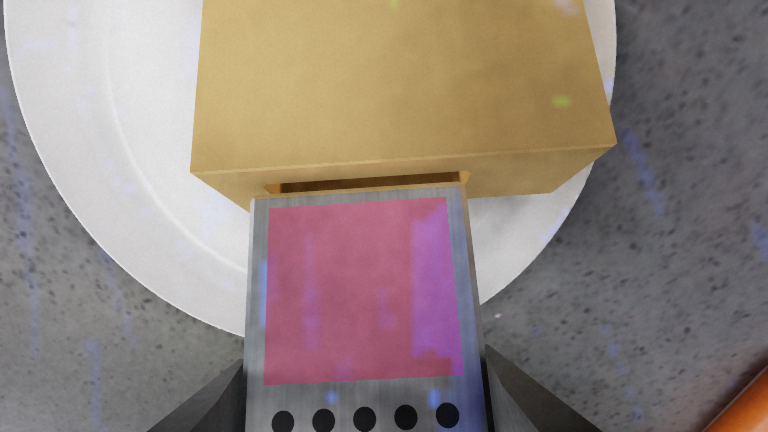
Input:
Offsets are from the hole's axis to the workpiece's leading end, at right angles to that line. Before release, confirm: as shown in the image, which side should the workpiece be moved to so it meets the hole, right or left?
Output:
Right
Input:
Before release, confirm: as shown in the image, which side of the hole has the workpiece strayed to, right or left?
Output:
Left
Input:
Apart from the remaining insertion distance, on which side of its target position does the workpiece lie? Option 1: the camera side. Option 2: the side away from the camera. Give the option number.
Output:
1
